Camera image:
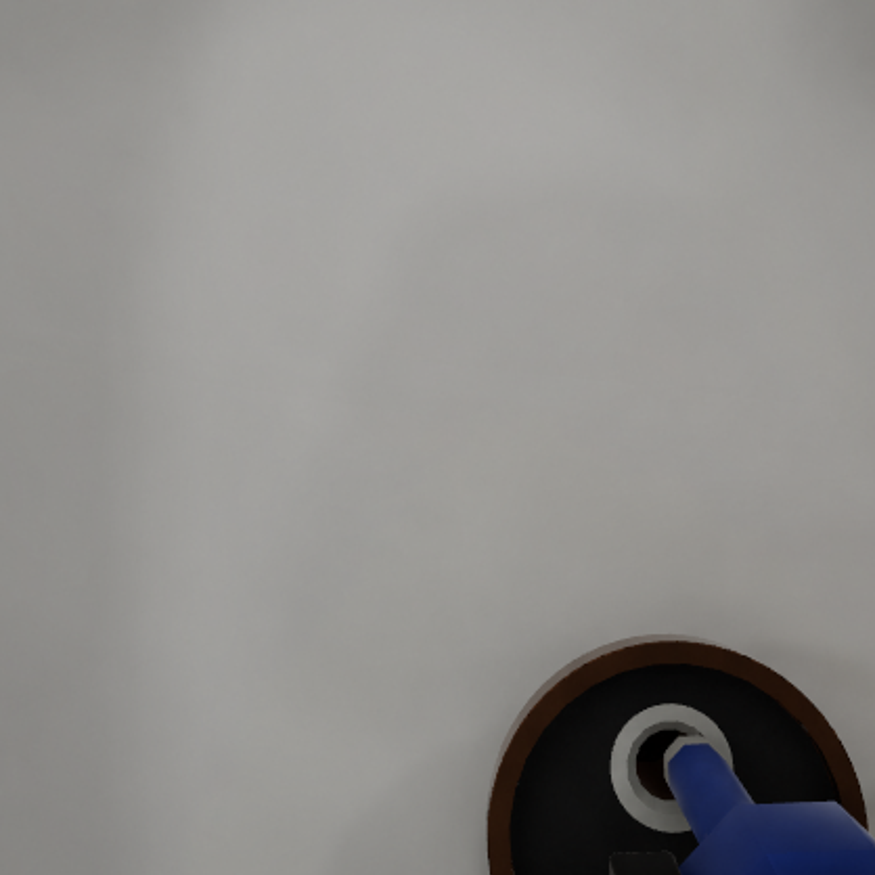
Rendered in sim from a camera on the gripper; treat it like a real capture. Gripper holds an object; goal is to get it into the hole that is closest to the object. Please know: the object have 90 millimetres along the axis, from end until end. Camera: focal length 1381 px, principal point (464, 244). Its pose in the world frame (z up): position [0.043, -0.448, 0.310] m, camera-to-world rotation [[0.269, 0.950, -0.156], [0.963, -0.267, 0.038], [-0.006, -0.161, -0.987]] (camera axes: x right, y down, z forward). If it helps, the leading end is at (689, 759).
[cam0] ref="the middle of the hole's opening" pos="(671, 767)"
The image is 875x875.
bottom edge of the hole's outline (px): (672, 812)
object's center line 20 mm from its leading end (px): (713, 800)
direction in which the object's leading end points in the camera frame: [-0.04, 0.04, 1.00]

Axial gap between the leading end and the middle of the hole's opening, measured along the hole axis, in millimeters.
Can't tell exactly when looking along the axis: probably 0 to 10 mm. A look from the side would help.
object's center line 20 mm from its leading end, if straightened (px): (707, 785)
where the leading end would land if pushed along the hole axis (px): (687, 757)

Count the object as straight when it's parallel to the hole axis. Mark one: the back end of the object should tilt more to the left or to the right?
left

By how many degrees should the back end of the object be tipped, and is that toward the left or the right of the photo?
2.4°, toward the left.

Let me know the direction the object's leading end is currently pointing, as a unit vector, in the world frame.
[-0.13, -0.01, -0.99]

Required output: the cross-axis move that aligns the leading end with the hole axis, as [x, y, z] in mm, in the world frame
[0.8, -3.2, 0.0]

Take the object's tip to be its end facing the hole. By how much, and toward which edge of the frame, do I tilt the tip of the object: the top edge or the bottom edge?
6.9° toward the bottom edge

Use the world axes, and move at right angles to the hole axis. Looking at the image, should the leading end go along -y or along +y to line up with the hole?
-y

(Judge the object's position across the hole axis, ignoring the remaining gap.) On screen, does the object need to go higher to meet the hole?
No
